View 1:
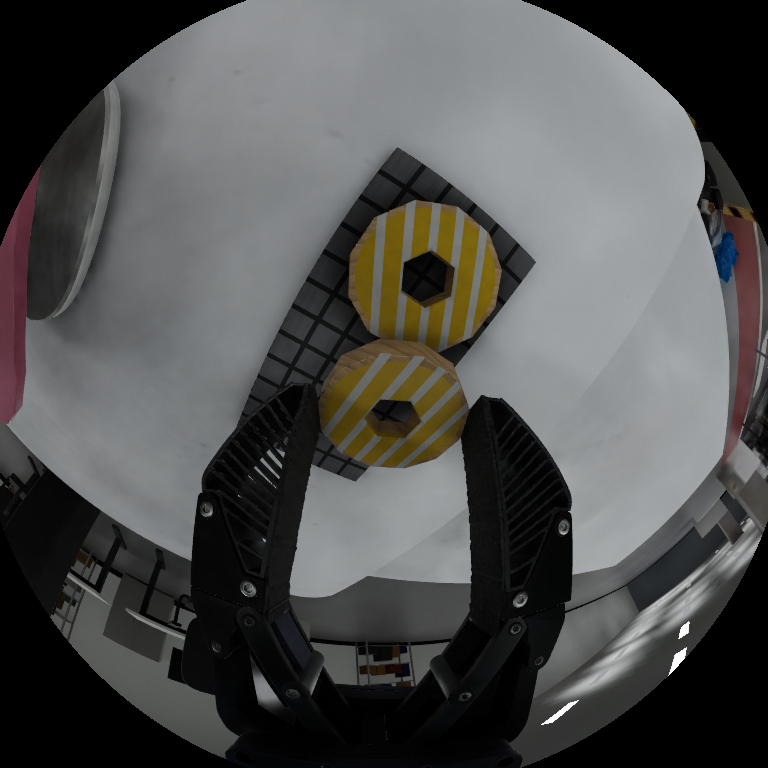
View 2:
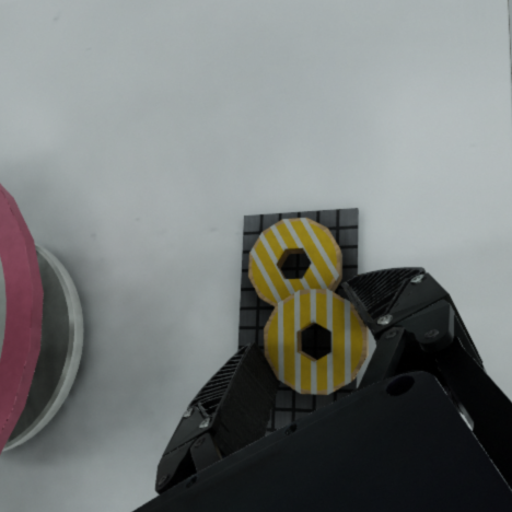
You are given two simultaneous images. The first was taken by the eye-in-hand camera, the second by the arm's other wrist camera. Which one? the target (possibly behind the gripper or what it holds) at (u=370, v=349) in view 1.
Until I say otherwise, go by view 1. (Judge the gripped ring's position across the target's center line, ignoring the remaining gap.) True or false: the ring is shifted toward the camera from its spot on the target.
False
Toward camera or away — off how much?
17 mm away from the camera.
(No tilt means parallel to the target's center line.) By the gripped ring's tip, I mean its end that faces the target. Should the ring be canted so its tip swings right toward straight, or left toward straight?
Left
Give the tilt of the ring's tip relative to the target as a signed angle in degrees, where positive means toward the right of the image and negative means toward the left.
+7°
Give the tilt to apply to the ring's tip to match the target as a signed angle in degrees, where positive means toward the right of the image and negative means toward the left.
-7°
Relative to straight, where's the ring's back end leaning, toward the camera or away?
It's leaning away from the camera.
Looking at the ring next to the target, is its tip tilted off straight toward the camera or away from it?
Its tip is tilted off toward the camera.
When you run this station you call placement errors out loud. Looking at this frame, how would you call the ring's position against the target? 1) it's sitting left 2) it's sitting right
2
